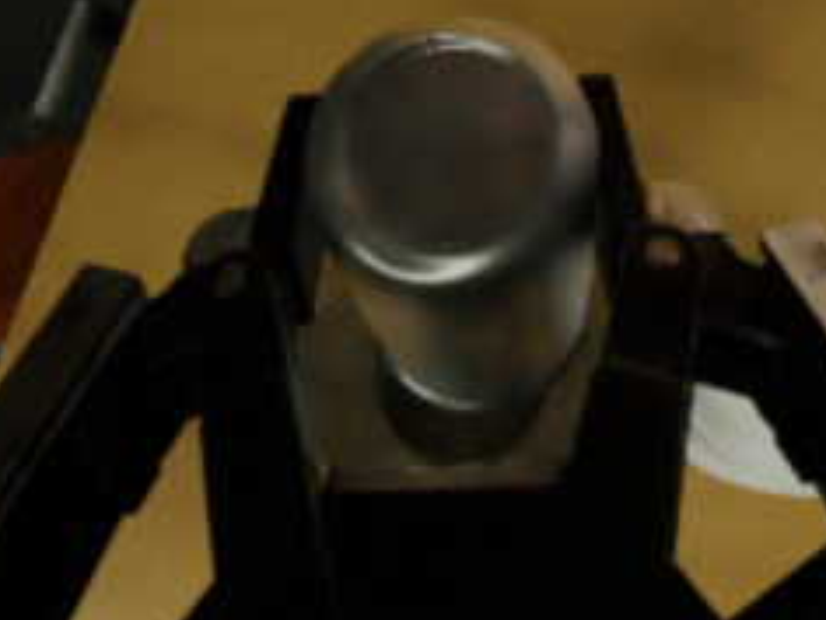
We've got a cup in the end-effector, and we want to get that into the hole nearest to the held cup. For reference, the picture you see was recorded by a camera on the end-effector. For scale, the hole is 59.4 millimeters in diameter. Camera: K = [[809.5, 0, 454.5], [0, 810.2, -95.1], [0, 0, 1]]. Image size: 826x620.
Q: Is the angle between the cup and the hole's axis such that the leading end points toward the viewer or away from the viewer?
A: away
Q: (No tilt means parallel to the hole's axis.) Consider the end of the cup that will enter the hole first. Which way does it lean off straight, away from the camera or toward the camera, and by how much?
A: Away from the camera, 6.4°
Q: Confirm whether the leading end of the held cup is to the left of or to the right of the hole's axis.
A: right
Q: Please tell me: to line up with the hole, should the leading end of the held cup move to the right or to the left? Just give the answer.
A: left
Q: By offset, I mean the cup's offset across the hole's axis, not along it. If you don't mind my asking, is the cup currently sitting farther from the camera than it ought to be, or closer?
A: closer
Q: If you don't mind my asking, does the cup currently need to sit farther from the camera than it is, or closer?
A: farther
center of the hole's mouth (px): [461, 360]
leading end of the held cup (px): [478, 280]
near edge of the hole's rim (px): [484, 462]
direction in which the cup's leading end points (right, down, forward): [0.09, 0.66, 0.75]
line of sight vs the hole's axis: 19.1°
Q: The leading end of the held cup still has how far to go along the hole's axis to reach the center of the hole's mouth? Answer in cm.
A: Hard to tell at this size: about 6.90 to 10.10 cm. A closer look would settle it.
